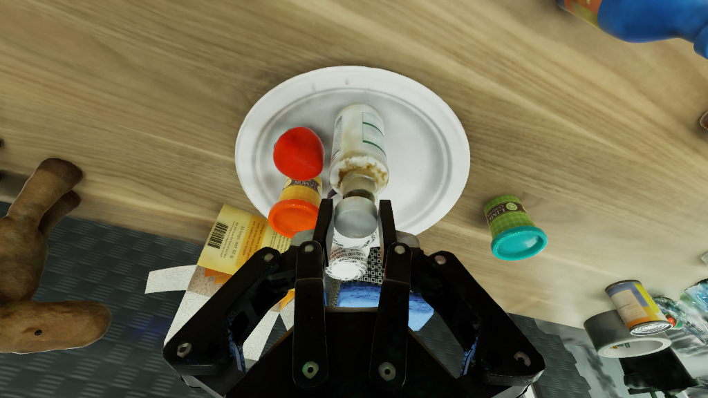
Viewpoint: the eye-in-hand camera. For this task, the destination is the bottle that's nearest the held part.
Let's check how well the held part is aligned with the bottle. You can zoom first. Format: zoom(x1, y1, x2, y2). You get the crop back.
zoom(300, 160, 400, 260)
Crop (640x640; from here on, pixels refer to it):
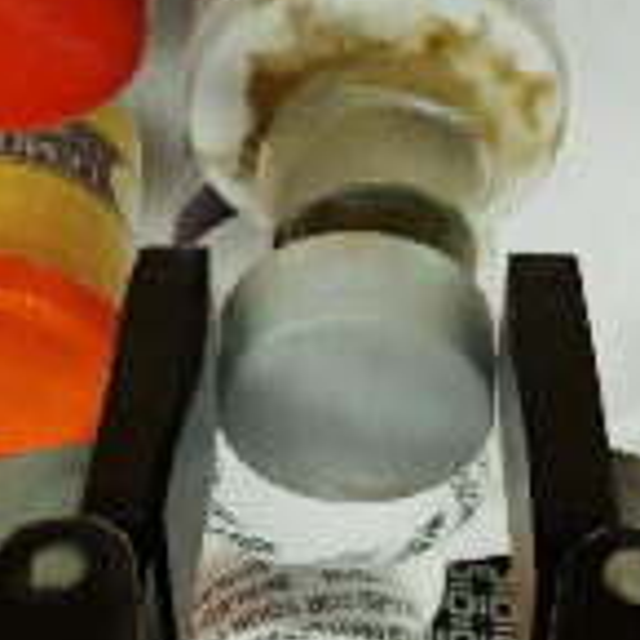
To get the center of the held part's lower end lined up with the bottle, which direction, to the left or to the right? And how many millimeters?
1.6 mm right
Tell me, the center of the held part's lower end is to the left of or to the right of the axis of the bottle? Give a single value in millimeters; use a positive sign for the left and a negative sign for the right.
1.6
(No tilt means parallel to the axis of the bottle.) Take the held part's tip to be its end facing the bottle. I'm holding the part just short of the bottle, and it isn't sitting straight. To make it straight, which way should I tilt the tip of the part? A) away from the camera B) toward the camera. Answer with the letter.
B
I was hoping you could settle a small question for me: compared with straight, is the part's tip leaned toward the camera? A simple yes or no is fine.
No
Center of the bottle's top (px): x=375, y=257
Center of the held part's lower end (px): x=357, y=330
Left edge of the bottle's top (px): x=269, y=255
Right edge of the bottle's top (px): x=480, y=259
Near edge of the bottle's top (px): x=376, y=180
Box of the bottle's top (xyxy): [270, 183, 479, 327]
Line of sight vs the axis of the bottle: 46 deg
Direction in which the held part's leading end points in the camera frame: [0.02, -0.69, 0.73]
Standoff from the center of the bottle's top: 10.3 mm
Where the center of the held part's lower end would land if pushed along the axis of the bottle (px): x=359, y=254
